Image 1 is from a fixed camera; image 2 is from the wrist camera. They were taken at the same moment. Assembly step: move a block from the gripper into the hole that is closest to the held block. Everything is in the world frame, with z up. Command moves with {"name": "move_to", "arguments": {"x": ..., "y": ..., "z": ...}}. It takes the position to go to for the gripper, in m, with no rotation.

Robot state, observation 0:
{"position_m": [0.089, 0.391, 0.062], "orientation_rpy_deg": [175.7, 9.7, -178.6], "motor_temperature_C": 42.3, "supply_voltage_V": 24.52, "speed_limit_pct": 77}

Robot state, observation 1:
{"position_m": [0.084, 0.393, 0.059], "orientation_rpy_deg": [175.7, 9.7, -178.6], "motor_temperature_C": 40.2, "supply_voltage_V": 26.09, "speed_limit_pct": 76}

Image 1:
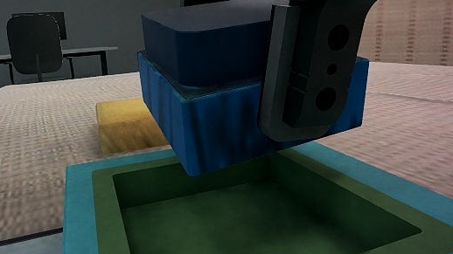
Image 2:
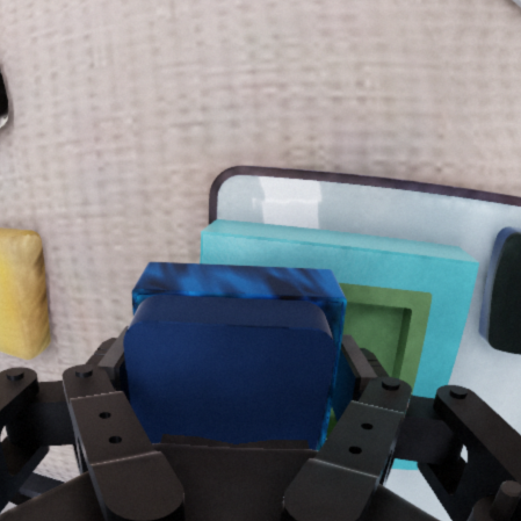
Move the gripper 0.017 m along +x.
{"name": "move_to", "arguments": {"x": 0.101, "y": 0.393, "z": 0.059}}

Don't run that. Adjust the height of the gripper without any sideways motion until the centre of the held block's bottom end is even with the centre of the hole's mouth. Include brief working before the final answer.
Now at [0.084, 0.393, 0.059]
Move by [0.000, 0.000, -0.018]
x: 0.084 + 0.000 = 0.084
y: 0.393 + 0.000 = 0.393
z: 0.059 - 0.018 = 0.041
Answer: {"name": "move_to", "arguments": {"x": 0.084, "y": 0.393, "z": 0.041}}

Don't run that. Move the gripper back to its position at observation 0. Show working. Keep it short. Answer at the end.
Now at [0.084, 0.393, 0.059]
Move by [0.005, -0.002, 0.003]
x: 0.084 + 0.005 = 0.089
y: 0.393 - 0.002 = 0.391
z: 0.059 + 0.003 = 0.062
Answer: {"name": "move_to", "arguments": {"x": 0.089, "y": 0.391, "z": 0.062}}
